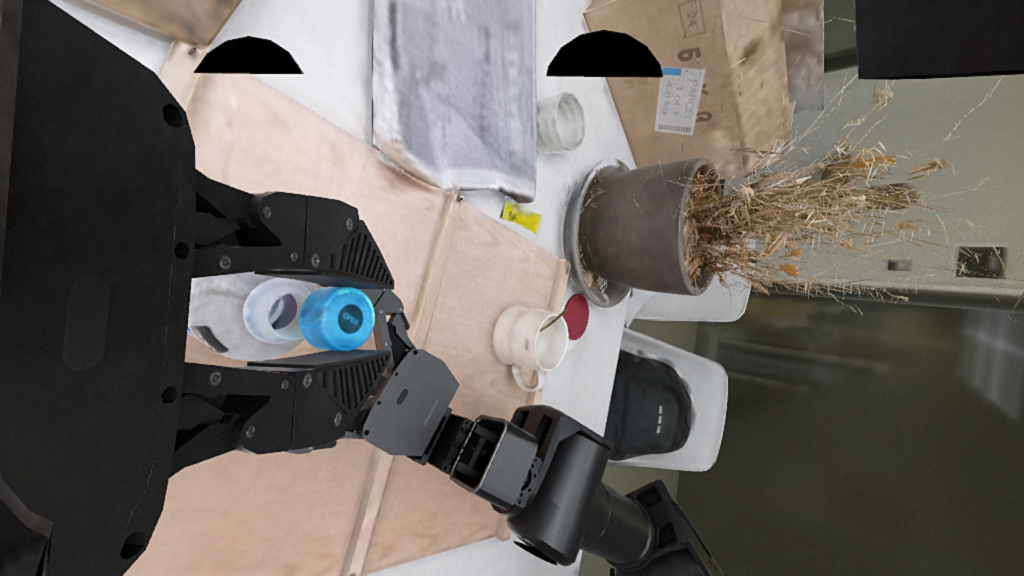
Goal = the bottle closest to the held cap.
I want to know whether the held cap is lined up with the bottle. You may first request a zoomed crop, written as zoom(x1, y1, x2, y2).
zoom(240, 200, 400, 360)
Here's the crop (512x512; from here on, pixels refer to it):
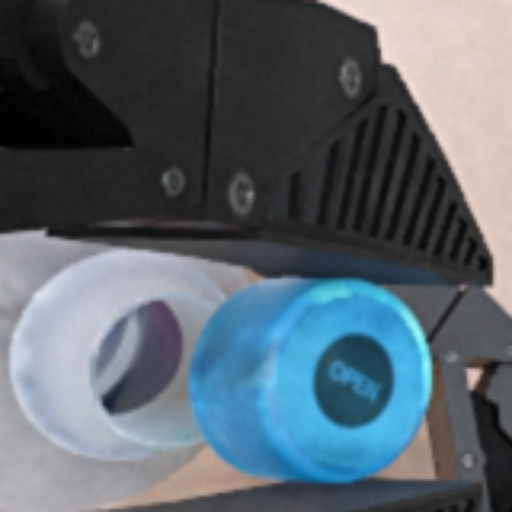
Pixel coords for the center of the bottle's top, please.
(173, 368)
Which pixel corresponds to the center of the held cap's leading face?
(282, 377)
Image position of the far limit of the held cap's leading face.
(362, 404)
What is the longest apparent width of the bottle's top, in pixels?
177
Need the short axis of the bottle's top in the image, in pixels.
159
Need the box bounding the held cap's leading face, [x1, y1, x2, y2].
[187, 278, 366, 478]
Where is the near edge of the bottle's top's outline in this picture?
(87, 343)
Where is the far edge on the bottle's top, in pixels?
(251, 391)
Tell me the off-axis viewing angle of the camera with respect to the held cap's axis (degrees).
35
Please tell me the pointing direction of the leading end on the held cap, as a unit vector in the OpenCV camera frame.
[-0.86, 0.01, 0.52]
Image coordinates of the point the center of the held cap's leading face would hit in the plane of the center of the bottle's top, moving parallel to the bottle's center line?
(260, 371)
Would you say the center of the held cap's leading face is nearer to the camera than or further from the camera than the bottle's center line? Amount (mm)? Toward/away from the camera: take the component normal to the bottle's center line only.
12.7 mm further
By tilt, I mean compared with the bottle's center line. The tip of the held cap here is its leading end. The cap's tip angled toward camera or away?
toward
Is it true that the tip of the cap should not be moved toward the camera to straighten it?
Yes
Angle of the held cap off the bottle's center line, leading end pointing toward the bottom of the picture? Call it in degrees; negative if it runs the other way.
9
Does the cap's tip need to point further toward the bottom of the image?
No
